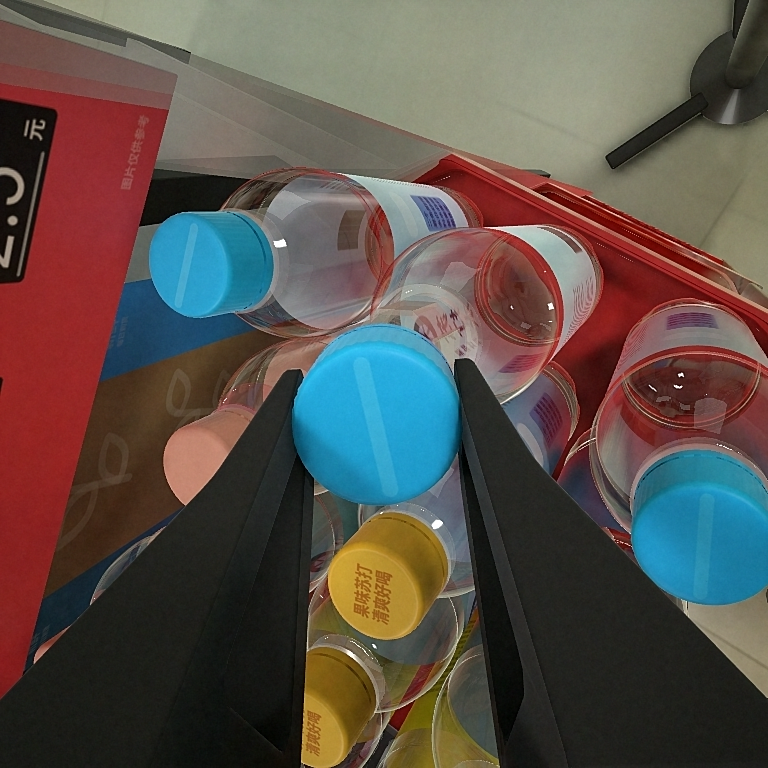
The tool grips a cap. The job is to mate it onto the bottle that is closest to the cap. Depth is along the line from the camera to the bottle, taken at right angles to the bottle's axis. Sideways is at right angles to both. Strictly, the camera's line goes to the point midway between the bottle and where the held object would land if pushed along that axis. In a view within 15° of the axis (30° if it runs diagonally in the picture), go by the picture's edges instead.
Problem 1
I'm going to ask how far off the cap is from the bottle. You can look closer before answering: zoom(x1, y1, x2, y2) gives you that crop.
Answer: zoom(260, 180, 620, 540)
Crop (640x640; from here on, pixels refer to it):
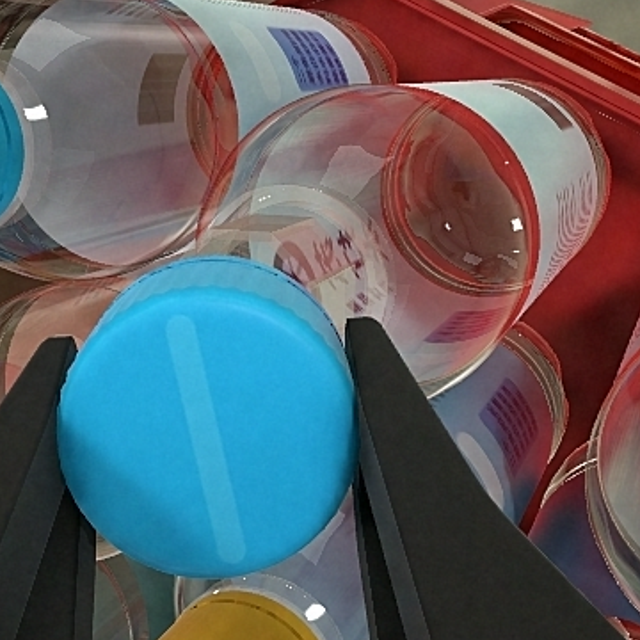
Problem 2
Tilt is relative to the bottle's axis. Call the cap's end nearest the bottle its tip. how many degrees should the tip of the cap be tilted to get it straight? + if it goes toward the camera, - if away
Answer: +20°
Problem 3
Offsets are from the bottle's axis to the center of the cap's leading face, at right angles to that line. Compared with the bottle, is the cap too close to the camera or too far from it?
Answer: Too close
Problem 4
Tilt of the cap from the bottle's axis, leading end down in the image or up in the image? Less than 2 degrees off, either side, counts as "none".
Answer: up
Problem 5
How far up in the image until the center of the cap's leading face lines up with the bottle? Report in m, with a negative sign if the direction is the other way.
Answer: 0.007
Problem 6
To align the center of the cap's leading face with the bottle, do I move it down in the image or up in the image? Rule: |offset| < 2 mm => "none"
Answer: up
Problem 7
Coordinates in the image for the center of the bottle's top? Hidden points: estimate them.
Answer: (239,310)
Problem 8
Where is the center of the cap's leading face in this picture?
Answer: (216,387)
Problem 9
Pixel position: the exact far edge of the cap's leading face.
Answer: (106,455)
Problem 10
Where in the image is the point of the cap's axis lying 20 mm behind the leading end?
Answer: (207,440)
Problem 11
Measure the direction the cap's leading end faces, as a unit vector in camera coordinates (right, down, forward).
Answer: [0.04, -0.23, 0.97]
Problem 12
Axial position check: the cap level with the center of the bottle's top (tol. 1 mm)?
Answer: no
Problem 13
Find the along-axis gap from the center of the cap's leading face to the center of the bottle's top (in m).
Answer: 0.031 m
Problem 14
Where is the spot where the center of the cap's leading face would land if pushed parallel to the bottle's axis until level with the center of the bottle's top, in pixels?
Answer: (311,329)
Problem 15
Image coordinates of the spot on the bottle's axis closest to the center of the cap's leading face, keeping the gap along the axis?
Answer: (131,363)
